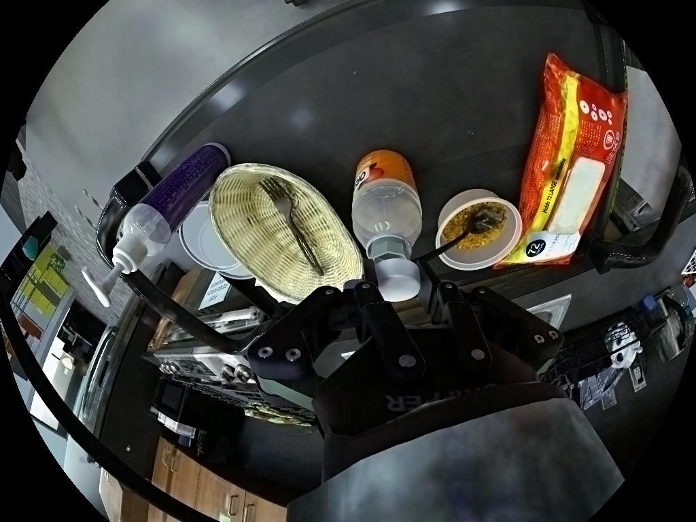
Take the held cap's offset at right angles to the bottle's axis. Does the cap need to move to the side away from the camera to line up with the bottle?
No

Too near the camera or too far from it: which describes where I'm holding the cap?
Too far from it.

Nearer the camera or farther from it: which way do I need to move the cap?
Nearer the camera.

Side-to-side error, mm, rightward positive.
3 mm

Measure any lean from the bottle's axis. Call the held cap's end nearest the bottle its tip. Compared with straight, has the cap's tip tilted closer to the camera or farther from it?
Closer to the camera.
